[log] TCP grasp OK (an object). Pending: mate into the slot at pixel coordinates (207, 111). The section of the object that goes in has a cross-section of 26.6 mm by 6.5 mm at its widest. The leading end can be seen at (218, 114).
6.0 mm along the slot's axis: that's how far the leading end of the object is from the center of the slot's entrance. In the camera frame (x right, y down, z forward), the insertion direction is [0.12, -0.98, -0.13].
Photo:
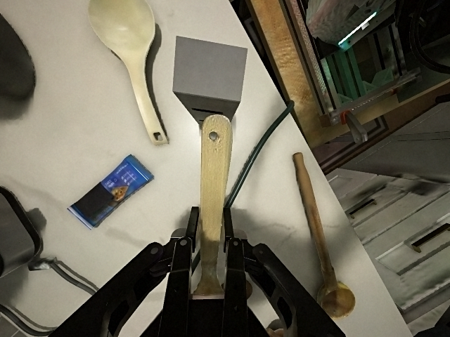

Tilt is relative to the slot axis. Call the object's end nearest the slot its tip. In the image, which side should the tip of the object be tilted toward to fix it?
Right

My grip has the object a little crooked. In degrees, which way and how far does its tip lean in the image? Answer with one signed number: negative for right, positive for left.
4.1°

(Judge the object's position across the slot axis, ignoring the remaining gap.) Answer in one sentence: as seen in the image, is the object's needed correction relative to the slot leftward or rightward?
Its needed correction is leftward.

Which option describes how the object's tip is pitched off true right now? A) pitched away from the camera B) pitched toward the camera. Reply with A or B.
B

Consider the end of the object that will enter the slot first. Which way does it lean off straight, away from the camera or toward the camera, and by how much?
Toward the camera, 8.1°

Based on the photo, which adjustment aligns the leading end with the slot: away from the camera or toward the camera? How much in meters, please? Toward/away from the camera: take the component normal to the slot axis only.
Unclear from this view: probably between 0.0060 m away and 0.0220 m away. I'd look again from closer, or from another side.

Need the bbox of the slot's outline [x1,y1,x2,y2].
[192, 108, 221, 113]

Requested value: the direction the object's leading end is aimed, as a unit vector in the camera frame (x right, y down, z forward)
[0.07, -0.96, -0.28]

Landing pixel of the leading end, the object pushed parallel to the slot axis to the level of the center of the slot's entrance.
(218, 107)
